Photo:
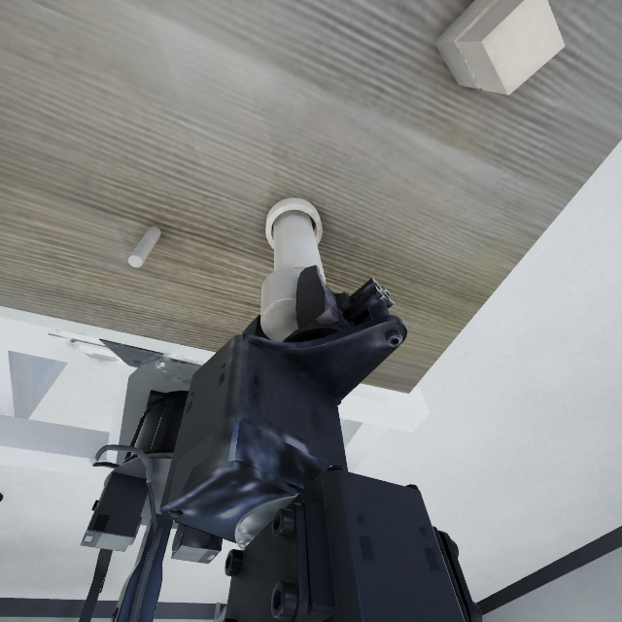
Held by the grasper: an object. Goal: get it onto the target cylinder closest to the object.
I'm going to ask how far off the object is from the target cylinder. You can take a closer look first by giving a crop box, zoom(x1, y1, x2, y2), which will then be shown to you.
zoom(220, 210, 360, 350)
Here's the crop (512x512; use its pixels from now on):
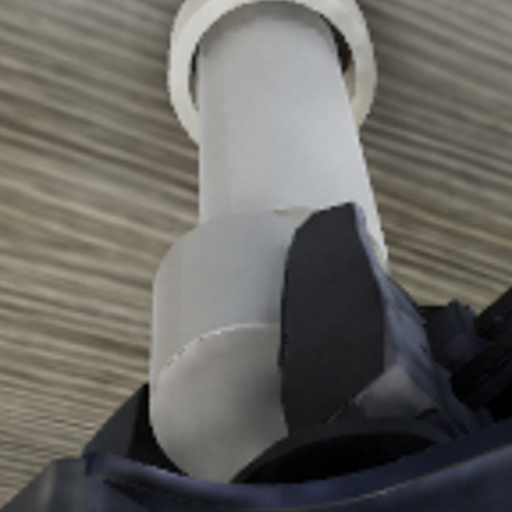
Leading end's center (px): [252, 296]
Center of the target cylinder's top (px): [297, 291]
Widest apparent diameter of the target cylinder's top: 189 px
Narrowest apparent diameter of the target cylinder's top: 158 px
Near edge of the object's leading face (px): [242, 210]
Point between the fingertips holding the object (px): [273, 354]
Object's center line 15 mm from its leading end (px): [256, 354]
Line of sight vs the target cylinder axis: 33 degrees
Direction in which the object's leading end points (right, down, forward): [-0.10, -0.58, 0.81]
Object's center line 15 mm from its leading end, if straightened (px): [255, 354]
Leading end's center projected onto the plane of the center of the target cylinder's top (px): [251, 290]
